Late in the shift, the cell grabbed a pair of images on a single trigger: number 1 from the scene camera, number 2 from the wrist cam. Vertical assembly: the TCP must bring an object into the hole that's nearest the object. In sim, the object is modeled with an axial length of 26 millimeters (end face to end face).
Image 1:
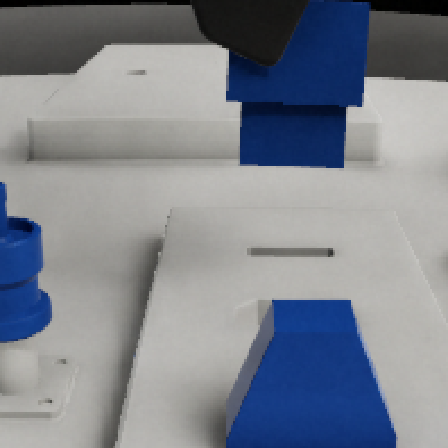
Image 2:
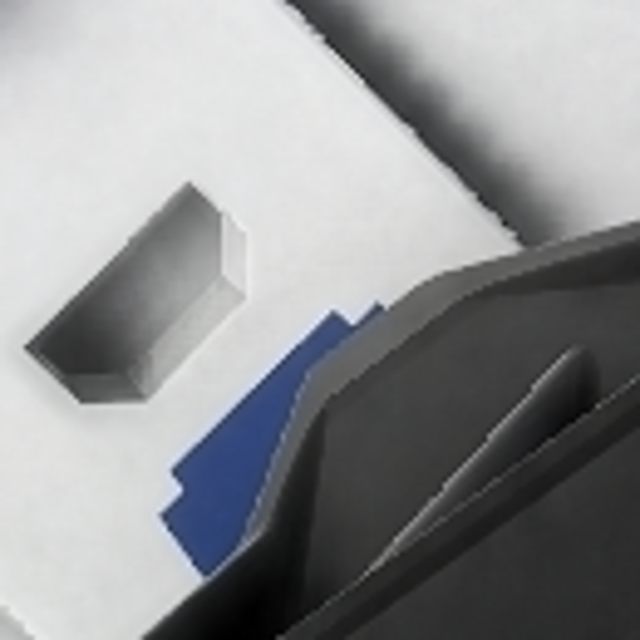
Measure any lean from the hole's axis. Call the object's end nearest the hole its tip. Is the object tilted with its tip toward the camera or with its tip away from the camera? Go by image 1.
It's tilted 4° with its tip toward the camera.
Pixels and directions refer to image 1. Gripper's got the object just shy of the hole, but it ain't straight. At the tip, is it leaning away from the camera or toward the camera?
Toward
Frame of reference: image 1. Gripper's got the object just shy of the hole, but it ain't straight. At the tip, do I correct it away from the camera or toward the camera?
Away
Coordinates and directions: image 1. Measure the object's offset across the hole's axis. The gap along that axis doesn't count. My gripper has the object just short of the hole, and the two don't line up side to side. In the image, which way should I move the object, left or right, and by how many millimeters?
Right, 1.1 mm
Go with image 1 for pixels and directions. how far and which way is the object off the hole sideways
1.1 mm left
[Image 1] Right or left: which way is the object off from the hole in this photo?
It's off to the left.
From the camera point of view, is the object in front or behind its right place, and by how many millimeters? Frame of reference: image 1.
Behind, 7.6 mm
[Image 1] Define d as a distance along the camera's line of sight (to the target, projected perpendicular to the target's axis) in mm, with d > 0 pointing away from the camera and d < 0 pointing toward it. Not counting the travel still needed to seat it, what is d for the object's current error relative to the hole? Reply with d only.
7.6
